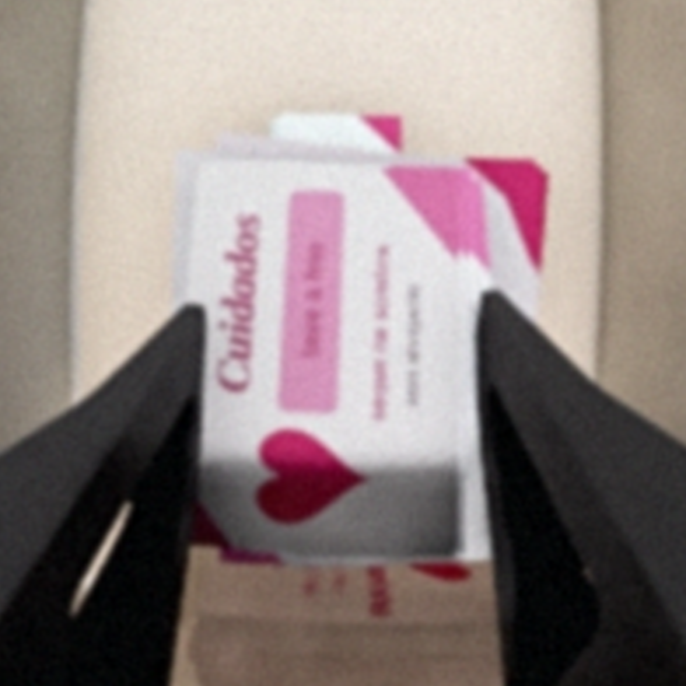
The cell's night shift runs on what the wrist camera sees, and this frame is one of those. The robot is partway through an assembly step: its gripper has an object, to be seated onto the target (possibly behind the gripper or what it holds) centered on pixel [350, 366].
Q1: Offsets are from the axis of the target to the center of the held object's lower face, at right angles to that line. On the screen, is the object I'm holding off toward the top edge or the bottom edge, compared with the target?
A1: top

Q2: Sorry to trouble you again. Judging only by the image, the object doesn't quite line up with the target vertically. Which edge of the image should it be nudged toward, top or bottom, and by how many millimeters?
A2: Bottom, 6 mm

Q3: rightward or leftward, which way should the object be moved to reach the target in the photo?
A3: leftward

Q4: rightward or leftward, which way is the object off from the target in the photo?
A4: rightward

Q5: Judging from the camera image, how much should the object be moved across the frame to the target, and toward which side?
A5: 1 mm toward the left

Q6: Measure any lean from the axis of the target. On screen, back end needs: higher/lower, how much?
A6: Lower, 19.1°

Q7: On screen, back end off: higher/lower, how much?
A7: Higher, 19.1°

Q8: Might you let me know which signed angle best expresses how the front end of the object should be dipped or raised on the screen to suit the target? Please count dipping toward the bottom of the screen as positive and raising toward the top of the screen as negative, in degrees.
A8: -19.1°
